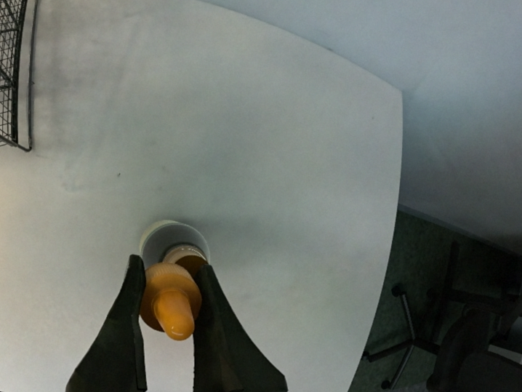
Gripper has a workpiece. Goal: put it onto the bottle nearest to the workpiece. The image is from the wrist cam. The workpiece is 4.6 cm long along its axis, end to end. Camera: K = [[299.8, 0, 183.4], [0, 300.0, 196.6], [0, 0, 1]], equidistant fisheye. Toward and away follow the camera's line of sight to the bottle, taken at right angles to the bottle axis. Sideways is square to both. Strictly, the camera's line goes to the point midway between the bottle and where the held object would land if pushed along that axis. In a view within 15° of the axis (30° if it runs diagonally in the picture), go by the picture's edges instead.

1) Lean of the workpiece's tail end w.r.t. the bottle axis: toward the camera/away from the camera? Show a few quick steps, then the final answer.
Leading end at (164, 290)
30 mm back along its center line: (174, 314)
If it were straight, that would be at (171, 309)
The difference has a component of 6.2 px away from the camera
At about 2.21 px/mm, that's 6.2 / 2.21 = 2.8 mm
Its tail end leans asin(2.8 / 30) = 5° that way, so its leading end points toward the camera
Answer: Away
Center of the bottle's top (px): (191, 276)
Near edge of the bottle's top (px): (180, 257)
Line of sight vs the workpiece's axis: 22°
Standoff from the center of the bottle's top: 19.4 mm
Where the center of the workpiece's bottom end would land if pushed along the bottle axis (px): (161, 281)
